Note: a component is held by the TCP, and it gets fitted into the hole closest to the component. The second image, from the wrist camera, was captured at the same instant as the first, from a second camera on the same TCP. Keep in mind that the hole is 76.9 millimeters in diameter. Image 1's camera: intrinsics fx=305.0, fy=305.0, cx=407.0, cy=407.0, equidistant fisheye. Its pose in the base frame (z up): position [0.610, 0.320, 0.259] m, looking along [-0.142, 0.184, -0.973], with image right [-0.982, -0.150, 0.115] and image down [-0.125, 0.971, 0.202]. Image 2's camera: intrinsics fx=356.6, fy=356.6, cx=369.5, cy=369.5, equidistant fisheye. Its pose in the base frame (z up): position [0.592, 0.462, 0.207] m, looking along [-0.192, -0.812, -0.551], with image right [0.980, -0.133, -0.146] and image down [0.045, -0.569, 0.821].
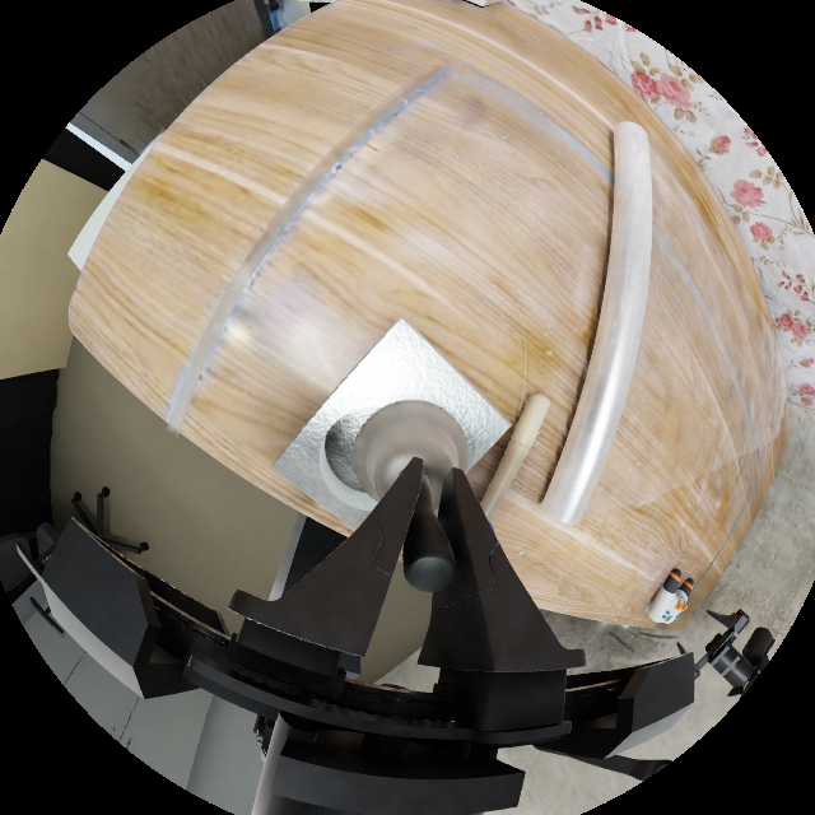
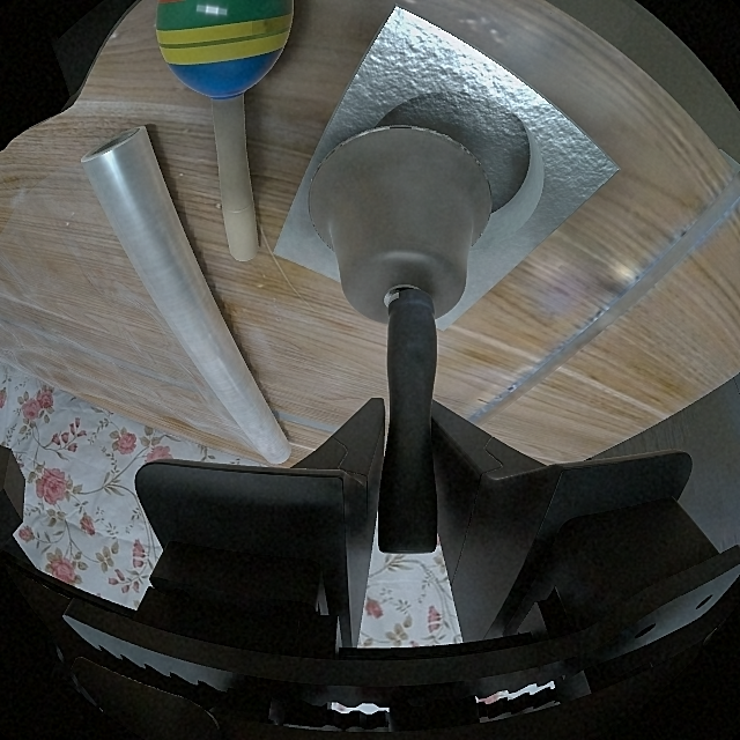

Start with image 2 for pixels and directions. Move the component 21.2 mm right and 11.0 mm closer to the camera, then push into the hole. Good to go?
No. Tilt the component's back end 6 degrees left and 6 degrees closer to the camera, pivoting on its leading end. Then make that move, and push it straight in.
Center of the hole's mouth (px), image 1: (375, 462)
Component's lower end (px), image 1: (411, 457)
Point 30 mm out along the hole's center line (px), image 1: (376, 481)
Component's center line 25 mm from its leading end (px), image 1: (413, 468)
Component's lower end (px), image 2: (400, 207)
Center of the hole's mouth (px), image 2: (453, 179)
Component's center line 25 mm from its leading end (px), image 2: (402, 246)
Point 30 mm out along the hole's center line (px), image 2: (456, 215)
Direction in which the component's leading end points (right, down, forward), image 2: [0.03, -0.88, 0.48]
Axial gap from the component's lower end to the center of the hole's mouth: 8.3 mm
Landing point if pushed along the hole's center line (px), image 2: (401, 198)
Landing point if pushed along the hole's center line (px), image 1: (409, 453)
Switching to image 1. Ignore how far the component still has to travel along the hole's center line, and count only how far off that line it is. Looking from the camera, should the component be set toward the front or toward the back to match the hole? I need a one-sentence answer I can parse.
It should be set toward the back.
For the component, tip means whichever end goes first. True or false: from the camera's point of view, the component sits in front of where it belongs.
True
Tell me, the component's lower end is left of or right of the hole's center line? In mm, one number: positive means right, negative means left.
23.8
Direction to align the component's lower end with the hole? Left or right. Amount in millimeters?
23.8 mm left
